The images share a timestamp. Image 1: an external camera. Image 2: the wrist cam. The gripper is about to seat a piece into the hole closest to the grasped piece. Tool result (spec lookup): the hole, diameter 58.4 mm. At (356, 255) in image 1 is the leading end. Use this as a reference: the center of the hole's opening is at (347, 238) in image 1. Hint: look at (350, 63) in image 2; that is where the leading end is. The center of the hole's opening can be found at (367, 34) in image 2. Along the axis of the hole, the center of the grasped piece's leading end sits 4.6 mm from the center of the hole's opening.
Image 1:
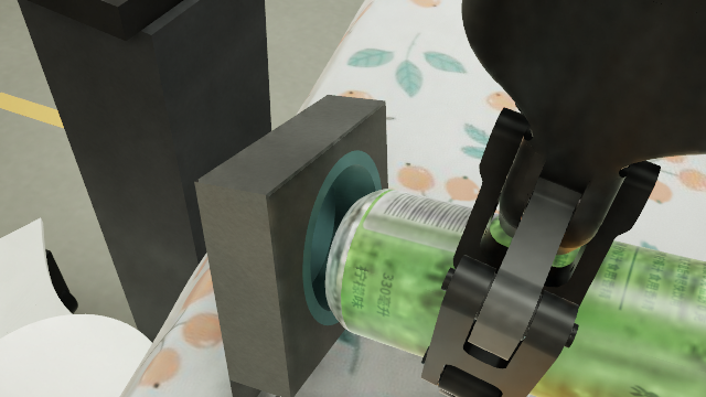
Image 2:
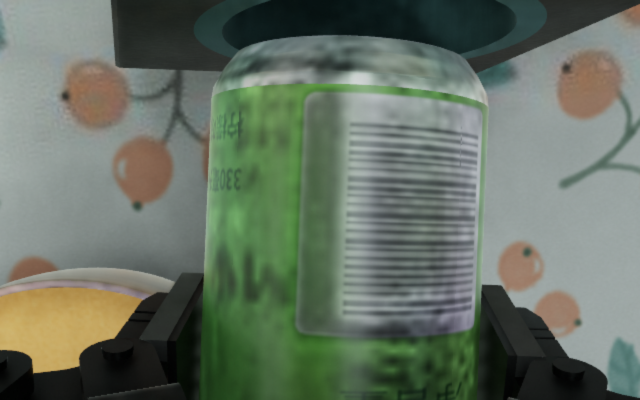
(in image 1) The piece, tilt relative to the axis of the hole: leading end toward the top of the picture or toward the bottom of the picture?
up

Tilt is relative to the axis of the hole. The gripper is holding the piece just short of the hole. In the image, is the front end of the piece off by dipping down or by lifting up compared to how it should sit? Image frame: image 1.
up

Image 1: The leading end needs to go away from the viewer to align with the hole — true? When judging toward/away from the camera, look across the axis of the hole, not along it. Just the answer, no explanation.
no

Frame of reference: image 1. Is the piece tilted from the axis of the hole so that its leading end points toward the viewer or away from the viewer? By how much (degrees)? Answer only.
away, 1°

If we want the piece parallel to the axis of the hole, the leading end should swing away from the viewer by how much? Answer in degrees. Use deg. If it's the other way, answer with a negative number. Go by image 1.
-1

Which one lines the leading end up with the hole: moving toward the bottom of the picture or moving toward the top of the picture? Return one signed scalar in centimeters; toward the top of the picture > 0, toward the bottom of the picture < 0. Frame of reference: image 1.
0.59

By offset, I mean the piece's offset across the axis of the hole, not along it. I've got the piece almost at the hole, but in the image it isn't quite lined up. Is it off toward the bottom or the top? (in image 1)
bottom
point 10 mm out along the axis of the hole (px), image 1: (370, 242)
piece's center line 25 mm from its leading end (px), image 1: (414, 272)
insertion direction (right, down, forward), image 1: [-0.90, -0.16, 0.41]
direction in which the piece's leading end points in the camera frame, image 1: [-0.87, -0.21, 0.43]
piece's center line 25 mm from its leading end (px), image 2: (345, 181)
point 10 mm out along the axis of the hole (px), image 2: (368, 83)
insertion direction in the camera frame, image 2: [-0.02, -1.00, 0.03]
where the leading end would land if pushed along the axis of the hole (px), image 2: (350, 41)
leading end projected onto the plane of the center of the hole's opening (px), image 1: (346, 253)

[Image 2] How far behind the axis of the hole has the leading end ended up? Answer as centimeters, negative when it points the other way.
0.52
